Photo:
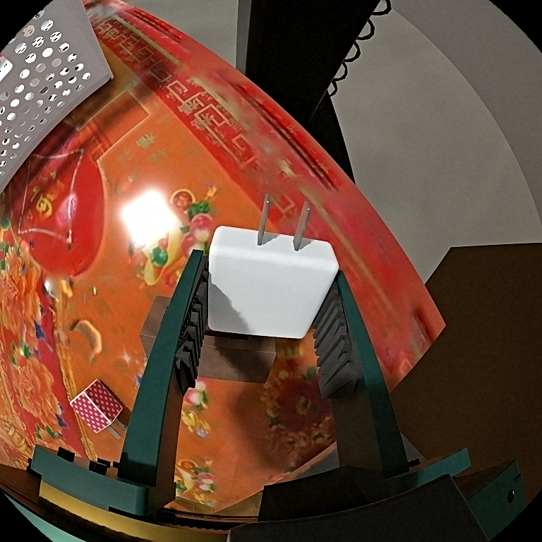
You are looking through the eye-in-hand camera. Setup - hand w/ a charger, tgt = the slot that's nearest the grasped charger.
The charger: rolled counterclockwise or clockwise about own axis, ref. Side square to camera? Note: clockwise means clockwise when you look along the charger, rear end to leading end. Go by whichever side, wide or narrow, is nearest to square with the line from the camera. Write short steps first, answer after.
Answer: Across its leading end, its midline runs from (211, 318) to (301, 327)
Square to the camera, that would run from (212, 311) to (301, 334)
So it's rolled about 11° counterclockwise
Answer: counterclockwise

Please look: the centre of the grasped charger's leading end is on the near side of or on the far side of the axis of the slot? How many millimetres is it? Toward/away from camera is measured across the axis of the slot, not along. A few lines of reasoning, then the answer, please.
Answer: Leading end at (257, 323), slot at (207, 321)
Gap along the axis ≈ 8.2 mm
Pushed straight in, it lands at (254, 334)
Its miss has a component of 7.2 px to the near side
Scale that way ≈ 1.53 px/mm
Offset = 7.2 / 1.53 = 4.7 mm
Answer: near side, 4.7 mm

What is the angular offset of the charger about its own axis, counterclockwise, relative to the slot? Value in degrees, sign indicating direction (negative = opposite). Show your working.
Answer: Across its leading end, its midline runs from (211, 318) to (301, 327)
Matched to the slot, that would run from (211, 317) to (301, 327)
So it's rolled about 1° counterclockwise
Answer: 1

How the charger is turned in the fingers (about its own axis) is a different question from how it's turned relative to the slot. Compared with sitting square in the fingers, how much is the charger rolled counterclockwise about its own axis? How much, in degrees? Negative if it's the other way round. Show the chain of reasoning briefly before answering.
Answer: Across its leading end, its midline runs from (211, 318) to (301, 327)
Square in the fingers, that would run from (211, 318) to (301, 327)
So it's rolled about 0°
Answer: 0

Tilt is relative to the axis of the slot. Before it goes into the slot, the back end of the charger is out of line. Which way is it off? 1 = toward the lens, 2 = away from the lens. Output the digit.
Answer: 1

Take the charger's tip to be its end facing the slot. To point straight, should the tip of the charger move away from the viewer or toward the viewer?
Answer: toward
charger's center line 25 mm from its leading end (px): (266, 285)
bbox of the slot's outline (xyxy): [159, 303, 252, 340]
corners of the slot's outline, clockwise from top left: (168, 303), (252, 314), (251, 340), (159, 327)
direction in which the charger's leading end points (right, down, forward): [-0.19, 0.75, 0.64]
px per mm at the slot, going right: 2.0
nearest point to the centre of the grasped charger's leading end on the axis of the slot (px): (207, 310)
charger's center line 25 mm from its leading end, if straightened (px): (266, 282)
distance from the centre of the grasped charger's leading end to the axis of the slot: 24.8 mm
